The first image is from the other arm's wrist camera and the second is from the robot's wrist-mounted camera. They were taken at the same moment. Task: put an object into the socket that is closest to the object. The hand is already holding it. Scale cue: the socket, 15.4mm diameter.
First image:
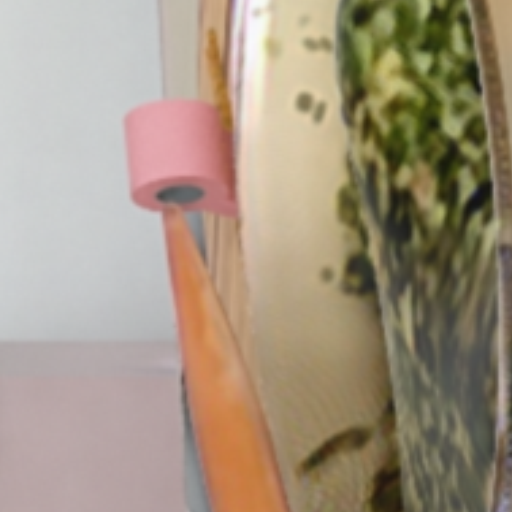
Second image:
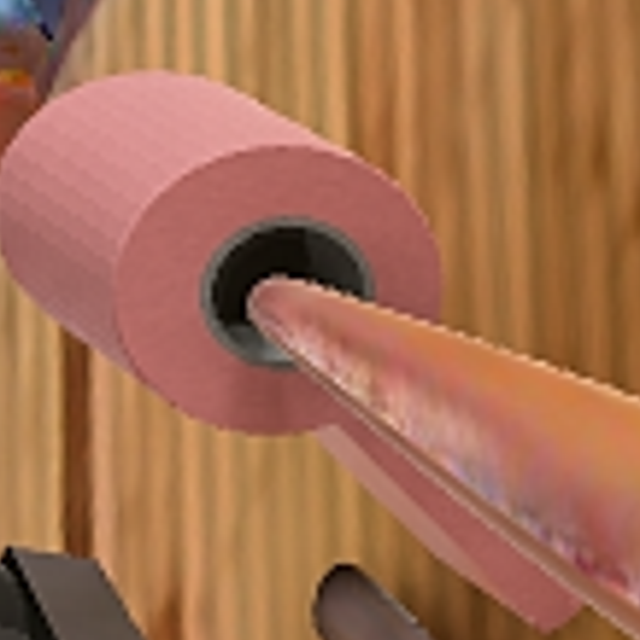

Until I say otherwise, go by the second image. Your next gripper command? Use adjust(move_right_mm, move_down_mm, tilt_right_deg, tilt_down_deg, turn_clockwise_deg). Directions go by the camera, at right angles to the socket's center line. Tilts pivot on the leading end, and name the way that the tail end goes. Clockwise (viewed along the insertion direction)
adjust(3.2, 2.3, -6, -7, 0)
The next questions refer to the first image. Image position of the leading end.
[169, 203]
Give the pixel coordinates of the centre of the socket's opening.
[179, 194]
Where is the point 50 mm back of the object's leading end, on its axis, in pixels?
[207, 345]
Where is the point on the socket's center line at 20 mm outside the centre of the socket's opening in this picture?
[186, 250]
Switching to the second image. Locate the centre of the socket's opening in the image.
[290, 294]
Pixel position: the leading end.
[266, 297]
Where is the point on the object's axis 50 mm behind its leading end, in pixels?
[595, 485]
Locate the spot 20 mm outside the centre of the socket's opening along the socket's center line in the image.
[386, 355]
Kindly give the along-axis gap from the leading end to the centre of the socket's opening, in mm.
3.1 mm
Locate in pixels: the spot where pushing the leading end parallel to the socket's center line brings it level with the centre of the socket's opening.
[251, 288]
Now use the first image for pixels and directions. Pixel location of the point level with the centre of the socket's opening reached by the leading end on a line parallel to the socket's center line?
[168, 195]
